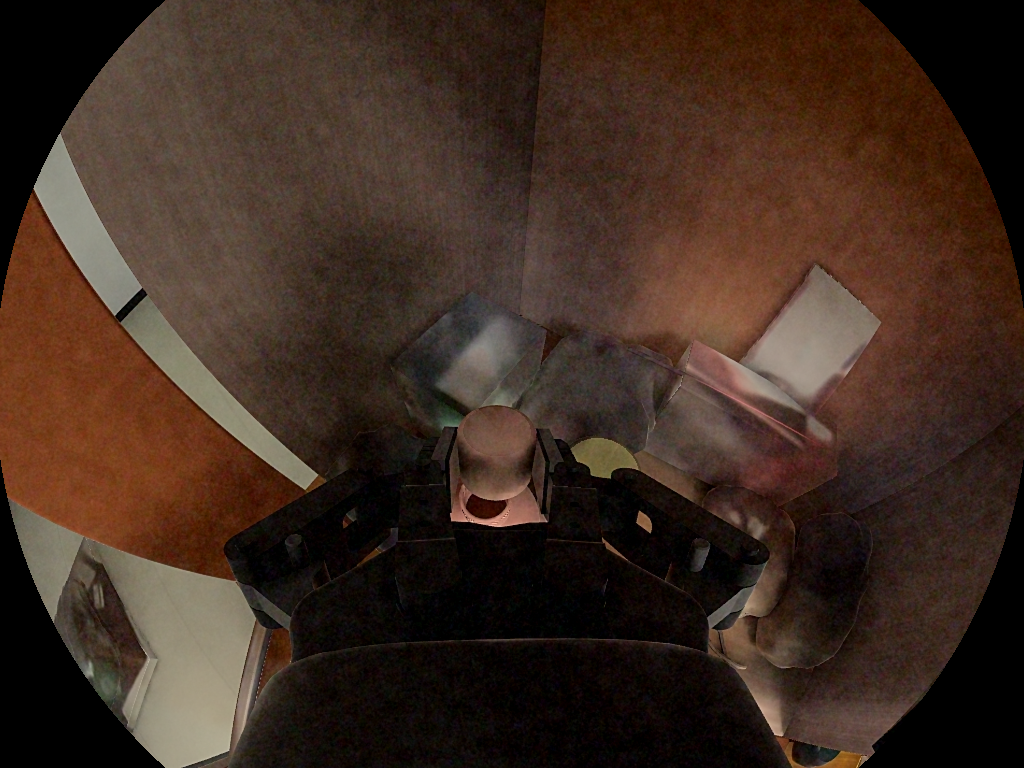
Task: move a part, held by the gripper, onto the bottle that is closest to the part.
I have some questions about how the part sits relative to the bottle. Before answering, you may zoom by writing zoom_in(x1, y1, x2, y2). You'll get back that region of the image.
zoom_in(440, 400, 580, 540)
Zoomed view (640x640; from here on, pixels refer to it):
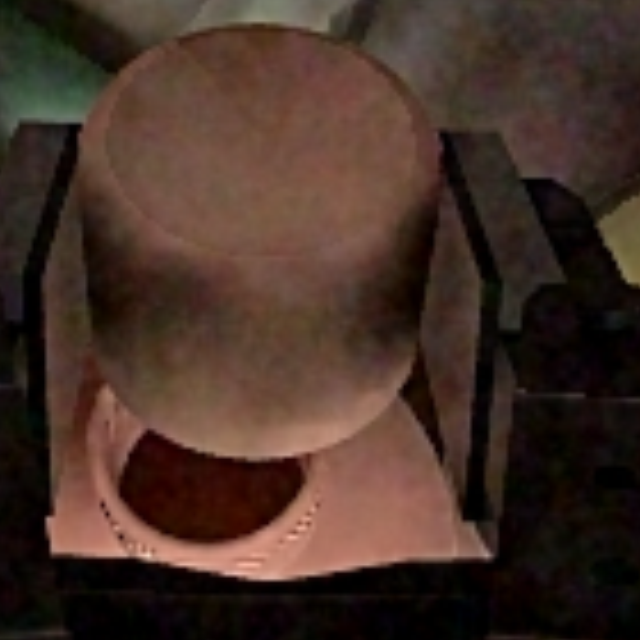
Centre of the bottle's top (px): [207, 441]
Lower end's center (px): [253, 319]
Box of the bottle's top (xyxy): [87, 328, 329, 558]
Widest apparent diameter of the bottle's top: 243 px
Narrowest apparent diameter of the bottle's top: 229 px
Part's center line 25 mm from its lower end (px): [260, 156]
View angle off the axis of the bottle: 15.3°
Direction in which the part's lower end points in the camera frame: [-0.06, 0.77, 0.64]
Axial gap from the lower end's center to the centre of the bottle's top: 37 mm
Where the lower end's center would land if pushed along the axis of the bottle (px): [252, 419]
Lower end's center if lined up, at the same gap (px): [199, 345]
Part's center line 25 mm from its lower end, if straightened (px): [254, 225]
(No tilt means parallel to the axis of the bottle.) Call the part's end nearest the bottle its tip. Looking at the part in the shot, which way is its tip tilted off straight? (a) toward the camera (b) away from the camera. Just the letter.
a
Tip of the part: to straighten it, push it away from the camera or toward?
Away
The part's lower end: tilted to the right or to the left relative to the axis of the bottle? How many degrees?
Left, 1.8°
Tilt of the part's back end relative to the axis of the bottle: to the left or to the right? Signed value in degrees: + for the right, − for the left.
1.8
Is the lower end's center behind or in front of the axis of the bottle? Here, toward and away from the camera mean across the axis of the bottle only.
Behind
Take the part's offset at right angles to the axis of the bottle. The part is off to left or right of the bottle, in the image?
Right
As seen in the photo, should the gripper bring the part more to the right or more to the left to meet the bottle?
It should bring it more to the left.
